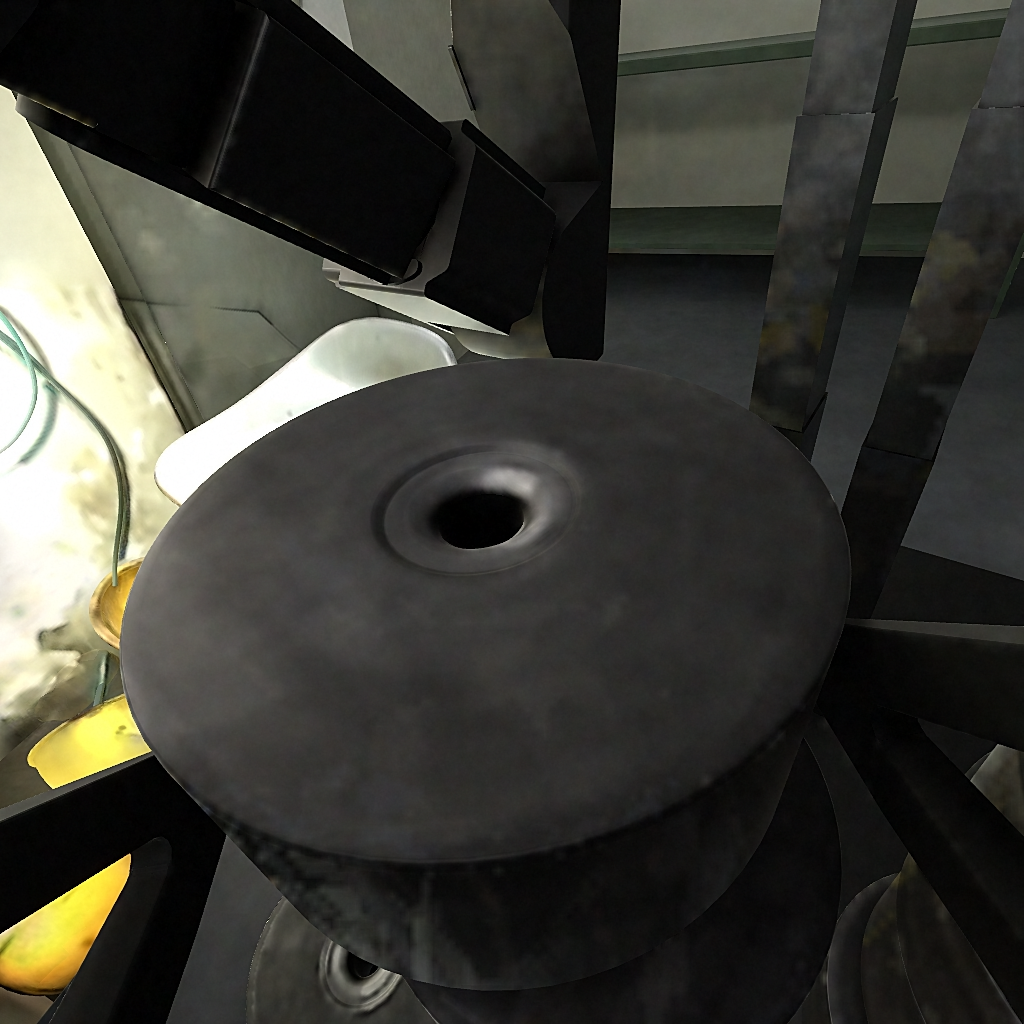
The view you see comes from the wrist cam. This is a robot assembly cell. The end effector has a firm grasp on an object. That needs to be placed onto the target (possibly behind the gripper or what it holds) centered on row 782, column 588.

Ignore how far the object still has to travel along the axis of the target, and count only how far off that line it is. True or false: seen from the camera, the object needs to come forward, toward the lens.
True
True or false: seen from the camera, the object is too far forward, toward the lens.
False
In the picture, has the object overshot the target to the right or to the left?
It has overshot to the left.
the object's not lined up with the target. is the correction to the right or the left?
to the right
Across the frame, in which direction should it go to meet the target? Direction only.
right
